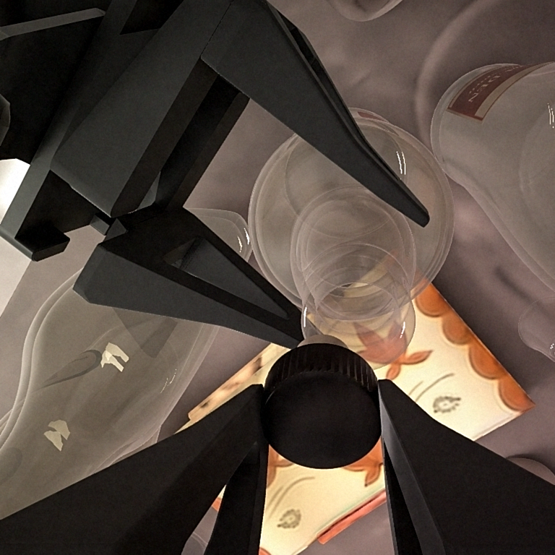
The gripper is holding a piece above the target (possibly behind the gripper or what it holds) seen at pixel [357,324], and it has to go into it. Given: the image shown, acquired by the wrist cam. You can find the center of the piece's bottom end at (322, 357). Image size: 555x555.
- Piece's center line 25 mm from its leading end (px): (320, 417)
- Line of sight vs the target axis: 25.7 deg
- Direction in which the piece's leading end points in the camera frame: [0.09, -0.42, 0.90]
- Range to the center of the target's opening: 14.6 cm
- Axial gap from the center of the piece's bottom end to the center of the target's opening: 0.11 cm
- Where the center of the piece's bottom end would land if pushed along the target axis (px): (322, 355)
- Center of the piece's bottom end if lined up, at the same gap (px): (358, 325)
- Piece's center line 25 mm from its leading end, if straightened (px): (320, 411)
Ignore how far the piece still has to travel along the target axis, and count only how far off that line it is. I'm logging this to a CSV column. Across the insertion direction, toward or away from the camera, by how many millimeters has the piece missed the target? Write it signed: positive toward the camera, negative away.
-9.2
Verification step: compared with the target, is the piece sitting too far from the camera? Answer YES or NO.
YES
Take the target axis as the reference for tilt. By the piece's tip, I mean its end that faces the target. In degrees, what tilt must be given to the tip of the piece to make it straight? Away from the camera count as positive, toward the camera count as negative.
+4.1°
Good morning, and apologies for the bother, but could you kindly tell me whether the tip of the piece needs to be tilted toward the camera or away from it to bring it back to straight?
Away
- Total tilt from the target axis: 4.1 deg
